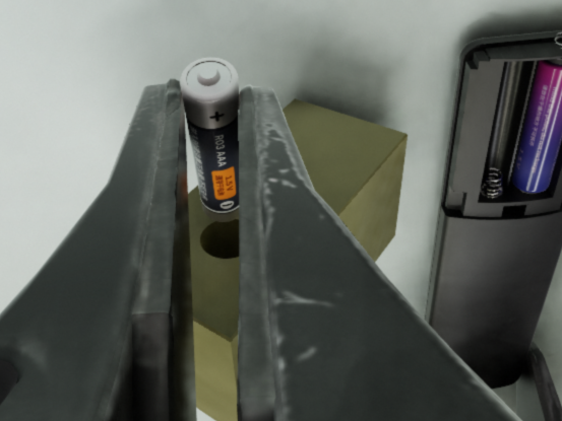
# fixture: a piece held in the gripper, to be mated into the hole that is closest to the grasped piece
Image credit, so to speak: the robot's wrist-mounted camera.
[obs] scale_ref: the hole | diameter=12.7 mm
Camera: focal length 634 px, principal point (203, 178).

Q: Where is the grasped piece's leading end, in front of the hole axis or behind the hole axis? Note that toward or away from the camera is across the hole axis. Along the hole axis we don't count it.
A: Behind
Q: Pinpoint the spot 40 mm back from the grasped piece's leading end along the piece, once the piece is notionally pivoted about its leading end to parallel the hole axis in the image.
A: (206, 46)
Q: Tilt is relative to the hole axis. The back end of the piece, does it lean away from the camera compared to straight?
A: No
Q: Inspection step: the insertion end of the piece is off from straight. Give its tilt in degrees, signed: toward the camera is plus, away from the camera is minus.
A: -17°
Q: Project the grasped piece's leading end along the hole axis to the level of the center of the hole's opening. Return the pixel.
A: (225, 220)
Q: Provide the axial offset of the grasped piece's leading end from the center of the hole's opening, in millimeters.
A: 5.3 mm
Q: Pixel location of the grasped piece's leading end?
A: (224, 203)
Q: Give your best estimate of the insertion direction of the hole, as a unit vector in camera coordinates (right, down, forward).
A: [0.10, 0.77, 0.64]
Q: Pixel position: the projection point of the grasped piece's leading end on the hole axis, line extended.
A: (225, 220)
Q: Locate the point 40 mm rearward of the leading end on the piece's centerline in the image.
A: (209, 87)
